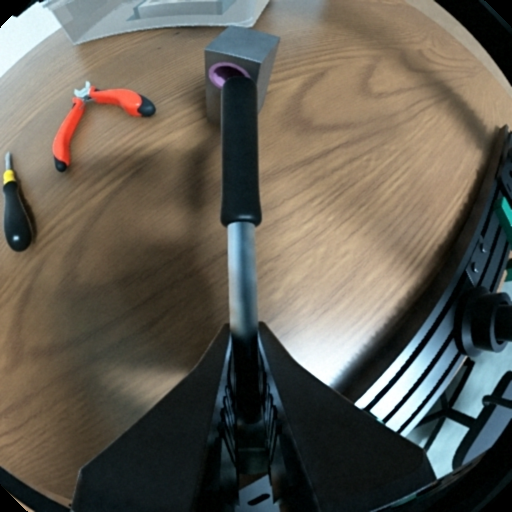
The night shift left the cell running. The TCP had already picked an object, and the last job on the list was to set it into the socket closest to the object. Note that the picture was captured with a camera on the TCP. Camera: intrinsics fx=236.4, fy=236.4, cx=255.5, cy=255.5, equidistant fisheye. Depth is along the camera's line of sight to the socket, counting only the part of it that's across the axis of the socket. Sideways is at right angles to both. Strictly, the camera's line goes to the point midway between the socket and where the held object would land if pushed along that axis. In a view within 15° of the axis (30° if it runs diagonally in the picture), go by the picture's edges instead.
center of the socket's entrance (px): [229, 78]
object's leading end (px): [239, 84]
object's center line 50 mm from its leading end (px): [239, 153]
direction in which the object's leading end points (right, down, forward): [-0.03, -0.98, 0.18]
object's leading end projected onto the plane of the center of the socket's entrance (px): [242, 81]
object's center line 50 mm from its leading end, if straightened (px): [198, 149]
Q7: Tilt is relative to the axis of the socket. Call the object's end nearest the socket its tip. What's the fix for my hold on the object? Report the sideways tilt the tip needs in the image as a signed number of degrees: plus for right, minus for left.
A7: 19°
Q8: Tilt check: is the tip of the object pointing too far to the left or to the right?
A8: left
